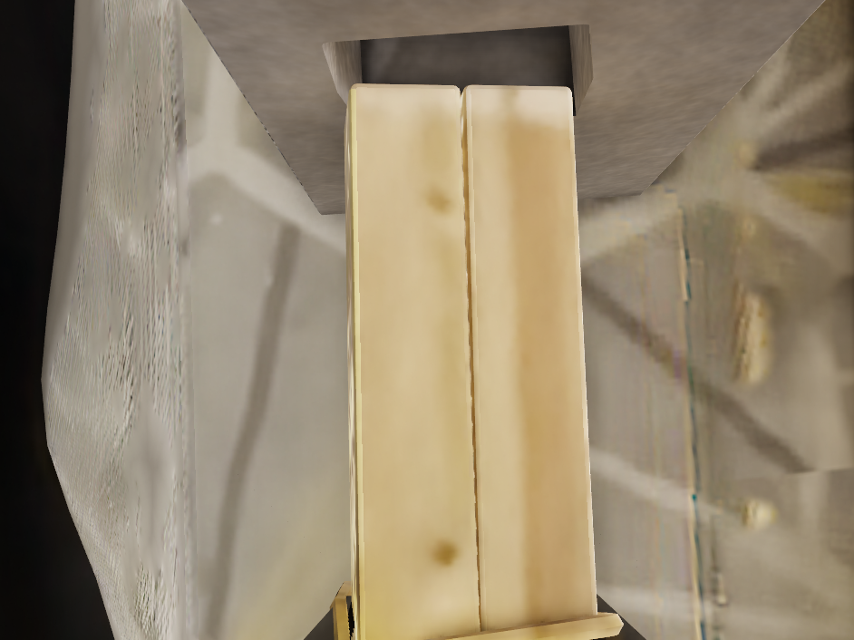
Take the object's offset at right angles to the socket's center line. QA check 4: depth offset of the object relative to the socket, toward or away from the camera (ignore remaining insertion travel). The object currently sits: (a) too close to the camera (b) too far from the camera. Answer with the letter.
b
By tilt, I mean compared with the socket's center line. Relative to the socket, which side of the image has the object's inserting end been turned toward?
Right
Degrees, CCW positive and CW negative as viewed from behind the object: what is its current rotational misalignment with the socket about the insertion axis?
-8.5°
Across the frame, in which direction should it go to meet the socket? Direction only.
right
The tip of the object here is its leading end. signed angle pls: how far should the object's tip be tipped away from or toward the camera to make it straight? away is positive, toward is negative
-2.5°
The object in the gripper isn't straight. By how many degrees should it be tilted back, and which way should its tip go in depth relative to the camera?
2.5°, tip toward the camera
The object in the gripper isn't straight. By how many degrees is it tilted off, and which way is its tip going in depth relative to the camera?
2.5°, tip away from the camera
